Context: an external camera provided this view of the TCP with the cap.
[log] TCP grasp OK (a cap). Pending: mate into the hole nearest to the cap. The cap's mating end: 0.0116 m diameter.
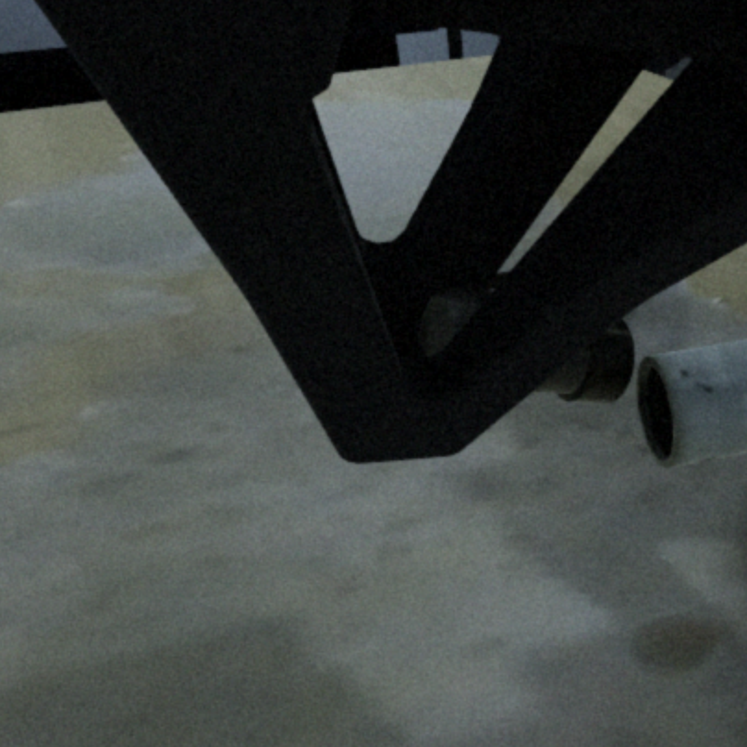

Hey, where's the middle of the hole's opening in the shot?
[655, 413]
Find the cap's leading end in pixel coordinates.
[611, 360]
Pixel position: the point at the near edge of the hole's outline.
[670, 411]
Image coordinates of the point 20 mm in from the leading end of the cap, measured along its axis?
[472, 346]
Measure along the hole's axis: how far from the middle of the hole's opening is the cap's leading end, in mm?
3 mm
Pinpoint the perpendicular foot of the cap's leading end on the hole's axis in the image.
[634, 417]
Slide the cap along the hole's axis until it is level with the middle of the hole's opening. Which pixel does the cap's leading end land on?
[631, 356]
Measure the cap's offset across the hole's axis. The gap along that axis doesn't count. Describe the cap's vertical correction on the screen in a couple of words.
Move it down
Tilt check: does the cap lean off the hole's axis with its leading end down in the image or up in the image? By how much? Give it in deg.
down, 12 degrees
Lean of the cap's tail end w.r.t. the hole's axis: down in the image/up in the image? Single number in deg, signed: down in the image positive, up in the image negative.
-12
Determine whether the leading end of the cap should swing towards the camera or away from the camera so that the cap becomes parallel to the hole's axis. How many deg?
towards, 18 degrees
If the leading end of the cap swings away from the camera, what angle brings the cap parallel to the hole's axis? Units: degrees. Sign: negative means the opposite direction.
-18
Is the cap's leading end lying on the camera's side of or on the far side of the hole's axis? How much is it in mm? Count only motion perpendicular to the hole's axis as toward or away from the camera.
far side, 6 mm
